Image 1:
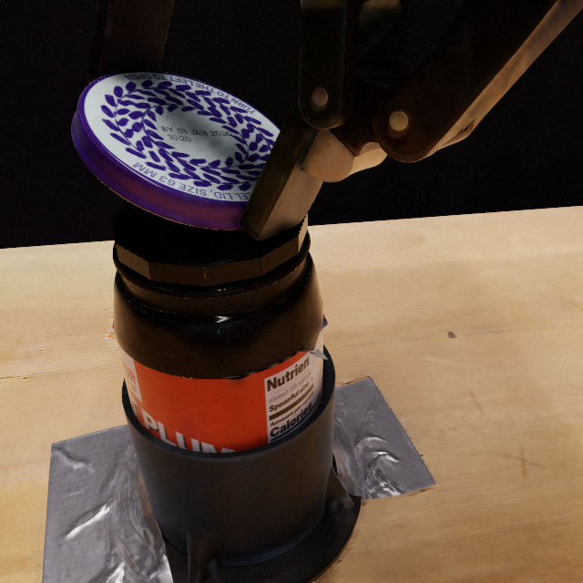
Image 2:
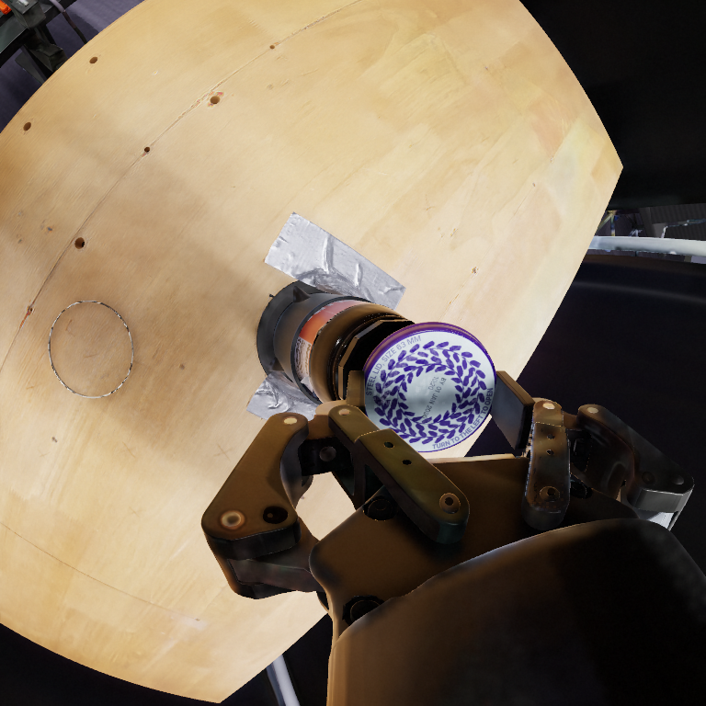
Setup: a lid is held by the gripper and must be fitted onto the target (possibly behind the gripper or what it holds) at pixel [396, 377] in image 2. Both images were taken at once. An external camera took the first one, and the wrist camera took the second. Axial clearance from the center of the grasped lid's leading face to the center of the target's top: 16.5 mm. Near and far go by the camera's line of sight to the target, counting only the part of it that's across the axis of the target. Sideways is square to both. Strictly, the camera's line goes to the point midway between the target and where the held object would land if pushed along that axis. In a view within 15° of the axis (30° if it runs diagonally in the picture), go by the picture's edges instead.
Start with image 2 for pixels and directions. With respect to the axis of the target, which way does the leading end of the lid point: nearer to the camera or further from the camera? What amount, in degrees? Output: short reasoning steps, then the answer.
Leading end at (428, 388)
10 mm back along its center line: (432, 398)
If it were straight, that would be at (440, 394)
The difference has a component of 4.5 px nearer to the camera
At about 1.63 px/mm, that's 4.5 / 1.63 = 2.8 mm
Its rear end leans asin(2.8 / 10) = 16° that way, so its leading end points further from the camera
=> 16° further

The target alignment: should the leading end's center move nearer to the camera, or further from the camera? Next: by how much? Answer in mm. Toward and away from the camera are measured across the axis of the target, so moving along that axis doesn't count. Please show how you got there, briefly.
Image 2: leading end at (428, 388), target at (396, 377)
Image 1: leading end at (190, 154), target at (210, 215)
Let g be the gap along the axis, d the offset away from image 2's camera, and s the offset downward in image 2
s ≈ -2.4 mm
In image 2 it looks 16.5 mm out along the axis: 0.55 g + 0.83 d + 0.01 s = 16.5
In image 1 it looks 18.5 mm out along the axis: 0.89 g + 0.44 d + 0.08 s = 18.5
Solving: g = 16.6 mm, d = 8.9 mm
=> 8.9 mm nearer

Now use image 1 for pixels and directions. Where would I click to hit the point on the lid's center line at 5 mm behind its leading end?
(194, 140)

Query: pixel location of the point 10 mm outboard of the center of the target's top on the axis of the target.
(207, 184)

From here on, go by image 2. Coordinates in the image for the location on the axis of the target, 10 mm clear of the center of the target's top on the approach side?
(406, 383)

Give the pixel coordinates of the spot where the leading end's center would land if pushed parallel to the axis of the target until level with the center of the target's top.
(410, 379)

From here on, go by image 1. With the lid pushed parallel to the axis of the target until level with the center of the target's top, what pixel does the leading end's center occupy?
(196, 204)

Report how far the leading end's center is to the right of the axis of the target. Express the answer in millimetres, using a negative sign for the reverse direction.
-3.9

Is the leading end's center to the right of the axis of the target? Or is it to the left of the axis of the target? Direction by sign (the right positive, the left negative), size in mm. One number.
-3.9
